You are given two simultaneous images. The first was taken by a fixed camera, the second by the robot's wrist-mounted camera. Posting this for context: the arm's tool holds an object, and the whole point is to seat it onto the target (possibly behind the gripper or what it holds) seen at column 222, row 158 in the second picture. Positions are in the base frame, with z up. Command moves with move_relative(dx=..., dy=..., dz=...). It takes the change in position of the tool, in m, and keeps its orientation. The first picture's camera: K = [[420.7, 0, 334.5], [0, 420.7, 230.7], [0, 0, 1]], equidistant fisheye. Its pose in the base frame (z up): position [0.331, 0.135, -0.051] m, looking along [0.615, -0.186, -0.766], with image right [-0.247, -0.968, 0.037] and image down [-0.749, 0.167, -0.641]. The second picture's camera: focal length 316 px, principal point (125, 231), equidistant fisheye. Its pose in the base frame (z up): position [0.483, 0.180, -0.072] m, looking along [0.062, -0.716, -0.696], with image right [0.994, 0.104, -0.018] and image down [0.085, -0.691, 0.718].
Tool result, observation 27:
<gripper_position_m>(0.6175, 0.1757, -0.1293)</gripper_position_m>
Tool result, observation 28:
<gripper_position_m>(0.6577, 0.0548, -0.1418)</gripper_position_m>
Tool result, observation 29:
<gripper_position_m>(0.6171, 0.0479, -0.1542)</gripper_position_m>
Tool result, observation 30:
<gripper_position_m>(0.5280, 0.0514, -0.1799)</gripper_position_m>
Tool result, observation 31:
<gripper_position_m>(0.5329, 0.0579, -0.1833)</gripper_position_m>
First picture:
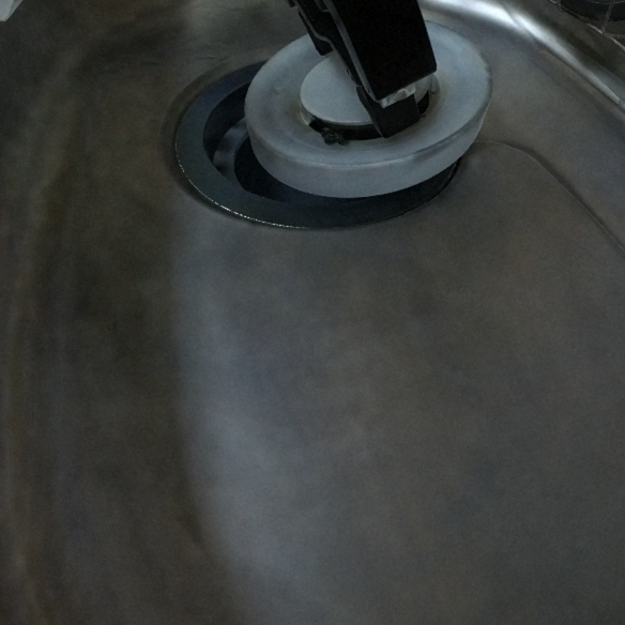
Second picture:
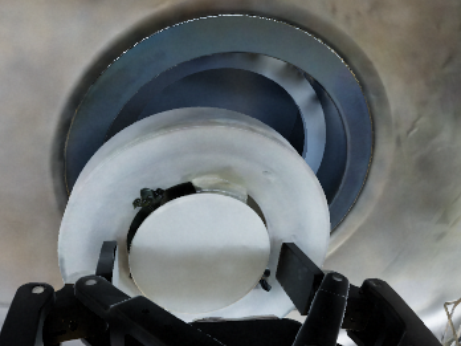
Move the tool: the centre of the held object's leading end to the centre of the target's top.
move_relative(dx=0.0181, dy=0.0228, dz=-0.0516)

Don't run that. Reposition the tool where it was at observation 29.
move_relative(dx=0.0842, dy=-0.0100, dz=0.0291)
